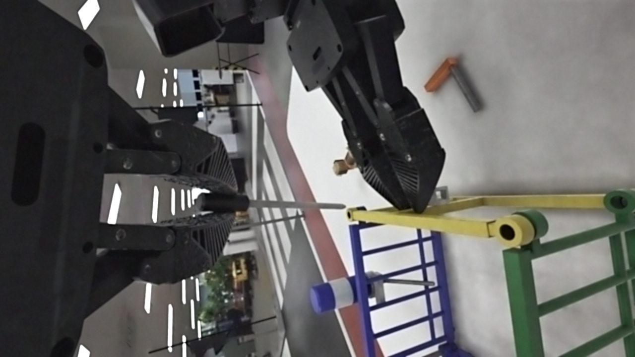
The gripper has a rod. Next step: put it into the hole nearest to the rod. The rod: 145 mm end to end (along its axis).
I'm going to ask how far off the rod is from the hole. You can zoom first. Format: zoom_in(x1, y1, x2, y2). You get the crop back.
zoom_in(280, 170, 380, 270)
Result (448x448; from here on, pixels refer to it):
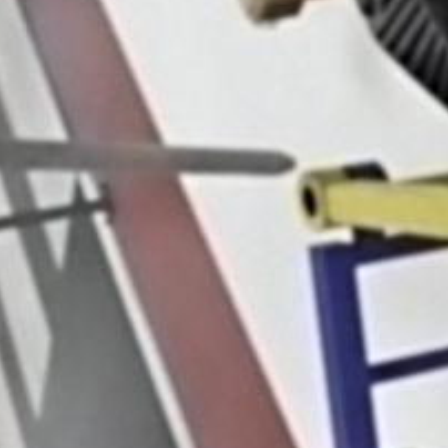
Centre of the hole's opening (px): [309, 201]
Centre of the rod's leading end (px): [291, 163]
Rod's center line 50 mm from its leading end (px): [123, 158]
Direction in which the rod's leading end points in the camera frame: [0.73, 0.09, 0.68]
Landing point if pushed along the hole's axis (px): [304, 161]
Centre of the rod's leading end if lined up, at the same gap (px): [296, 204]
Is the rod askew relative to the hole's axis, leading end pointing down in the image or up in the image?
Down
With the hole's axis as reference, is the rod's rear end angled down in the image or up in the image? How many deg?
Up, 7°
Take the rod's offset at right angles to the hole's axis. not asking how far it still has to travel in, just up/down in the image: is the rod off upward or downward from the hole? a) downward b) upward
b
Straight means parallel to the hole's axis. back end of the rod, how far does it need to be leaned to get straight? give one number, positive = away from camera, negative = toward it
+25°
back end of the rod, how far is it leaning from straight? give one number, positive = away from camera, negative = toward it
-25°
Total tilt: 26°
